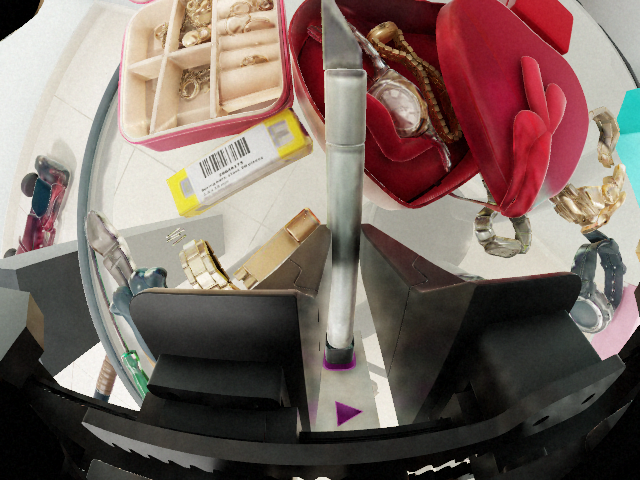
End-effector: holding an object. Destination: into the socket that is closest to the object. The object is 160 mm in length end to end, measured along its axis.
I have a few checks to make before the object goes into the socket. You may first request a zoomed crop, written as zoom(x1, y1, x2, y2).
zoom(270, 260, 410, 400)
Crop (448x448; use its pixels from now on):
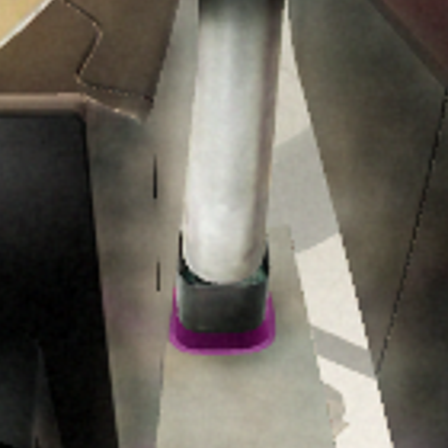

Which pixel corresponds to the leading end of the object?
(221, 304)

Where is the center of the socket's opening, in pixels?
(220, 315)

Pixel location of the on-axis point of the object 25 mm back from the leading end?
(225, 208)

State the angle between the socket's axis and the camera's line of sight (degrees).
41

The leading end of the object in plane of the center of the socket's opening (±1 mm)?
Yes

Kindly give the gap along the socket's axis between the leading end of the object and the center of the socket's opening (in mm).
0.9

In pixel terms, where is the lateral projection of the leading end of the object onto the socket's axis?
(220, 312)

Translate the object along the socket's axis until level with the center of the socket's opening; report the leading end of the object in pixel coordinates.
(220, 307)

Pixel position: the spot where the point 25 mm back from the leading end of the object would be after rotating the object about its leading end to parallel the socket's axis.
(226, 195)

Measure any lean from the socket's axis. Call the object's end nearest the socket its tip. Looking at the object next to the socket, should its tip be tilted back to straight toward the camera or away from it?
Its tip should be tilted back toward the camera.

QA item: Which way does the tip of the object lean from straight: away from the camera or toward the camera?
The tip leans 6° away from the camera.

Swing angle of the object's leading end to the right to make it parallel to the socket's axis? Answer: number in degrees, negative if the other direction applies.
0

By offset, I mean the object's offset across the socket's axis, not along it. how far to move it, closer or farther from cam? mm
closer, 2.0 mm

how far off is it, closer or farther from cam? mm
farther, 2.0 mm
